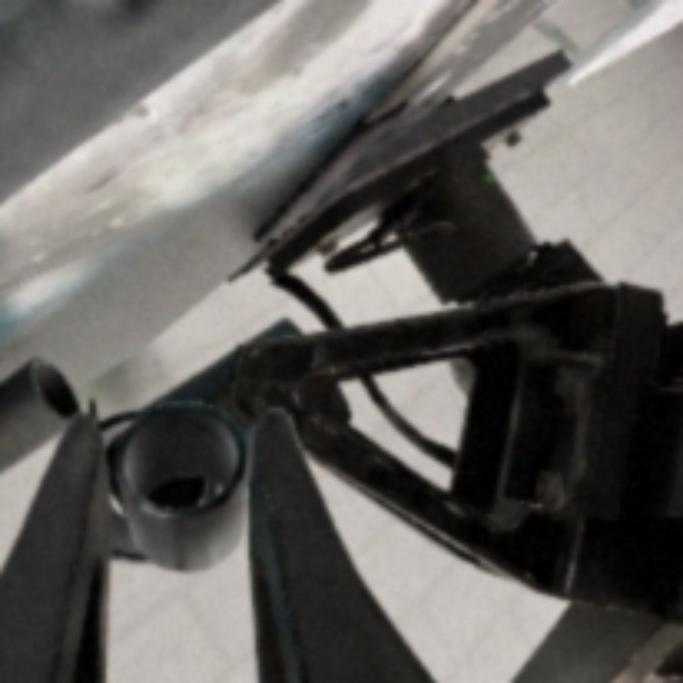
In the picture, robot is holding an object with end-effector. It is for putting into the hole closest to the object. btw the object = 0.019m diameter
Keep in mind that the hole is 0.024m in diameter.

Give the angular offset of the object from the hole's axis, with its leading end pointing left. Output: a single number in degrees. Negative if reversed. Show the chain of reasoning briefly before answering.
Leading end at (187, 520)
20 mm back along its center line: (181, 469)
If it were straight, that would be at (186, 533)
The difference has a component of 5.4 px left
At about 6.86 px/mm, that's 5.4 / 6.86 = 0.8 mm
Its back end leans asin(0.8 / 20) = 2° that way, so its leading end points right
Final answer: -2
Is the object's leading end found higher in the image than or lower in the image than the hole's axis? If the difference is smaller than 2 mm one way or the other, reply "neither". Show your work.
Leading end at (187, 520), hole at (139, 488)
Gap along the axis ≈ 12.7 mm
Pushed straight in, it lands at (188, 514)
Its miss has a component of 26.1 px down in the image
Scale that way ≈ 5.56 px/mm
Offset = 26.1 / 5.56 = 4.7 mm
Final answer: Lower
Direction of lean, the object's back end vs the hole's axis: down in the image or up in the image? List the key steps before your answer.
Leading end at (187, 520)
20 mm back along its center line: (181, 469)
If it were straight, that would be at (186, 533)
The difference has a component of 63.7 px up in the image
At about 6.81 px/mm, that's 63.7 / 6.81 = 9.4 mm
Its back end leans asin(9.4 / 20) = 28° that way, so its leading end points down in the image
Final answer: Up
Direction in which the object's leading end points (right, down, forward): [0.09, 0.55, 0.83]
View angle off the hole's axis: 5°
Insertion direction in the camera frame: [0.06, 0.10, 0.99]
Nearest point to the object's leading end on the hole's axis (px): (135, 492)
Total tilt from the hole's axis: 28°
